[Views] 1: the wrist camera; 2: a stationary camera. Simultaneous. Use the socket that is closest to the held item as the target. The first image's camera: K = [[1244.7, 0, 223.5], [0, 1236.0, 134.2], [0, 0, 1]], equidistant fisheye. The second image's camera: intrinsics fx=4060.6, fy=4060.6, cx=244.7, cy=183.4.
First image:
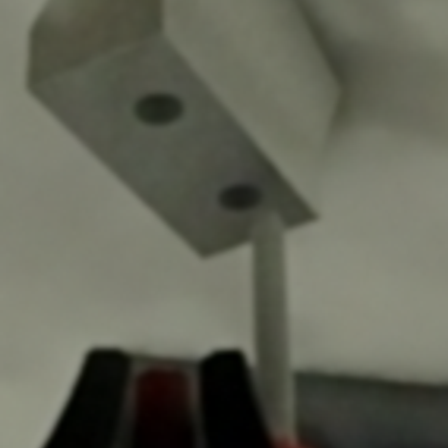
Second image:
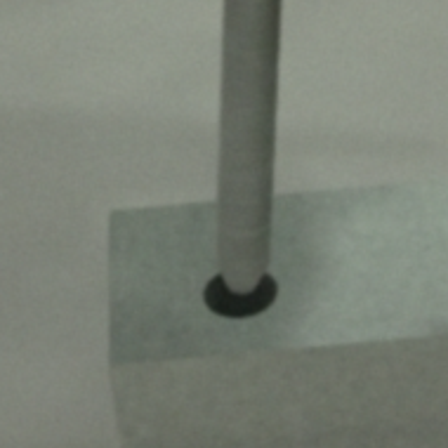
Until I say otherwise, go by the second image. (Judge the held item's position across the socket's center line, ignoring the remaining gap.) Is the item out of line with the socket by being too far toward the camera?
Yes
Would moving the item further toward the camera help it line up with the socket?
No
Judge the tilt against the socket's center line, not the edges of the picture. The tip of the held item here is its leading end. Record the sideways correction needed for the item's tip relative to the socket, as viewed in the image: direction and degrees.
Right, 8°
